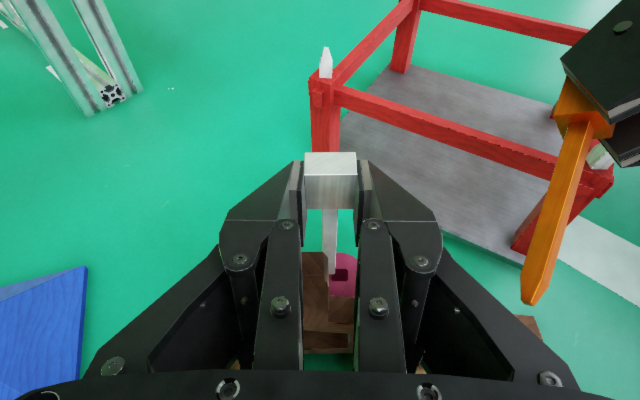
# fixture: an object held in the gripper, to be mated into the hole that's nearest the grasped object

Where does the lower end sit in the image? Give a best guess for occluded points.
[328, 272]

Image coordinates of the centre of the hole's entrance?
[339, 274]

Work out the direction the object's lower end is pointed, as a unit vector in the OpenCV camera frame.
[0.01, 0.64, 0.77]

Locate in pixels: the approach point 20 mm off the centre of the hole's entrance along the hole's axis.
[340, 257]

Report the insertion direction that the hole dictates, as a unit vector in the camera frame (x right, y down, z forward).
[0.01, 0.61, 0.79]

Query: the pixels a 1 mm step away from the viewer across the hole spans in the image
1.6

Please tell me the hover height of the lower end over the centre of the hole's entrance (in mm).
2.3 mm

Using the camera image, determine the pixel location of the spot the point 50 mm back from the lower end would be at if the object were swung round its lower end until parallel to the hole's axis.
[330, 222]

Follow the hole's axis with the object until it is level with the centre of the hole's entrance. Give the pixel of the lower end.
[328, 274]

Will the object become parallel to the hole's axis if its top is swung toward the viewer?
yes

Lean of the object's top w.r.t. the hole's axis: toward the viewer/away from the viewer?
away

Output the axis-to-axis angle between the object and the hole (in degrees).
2°
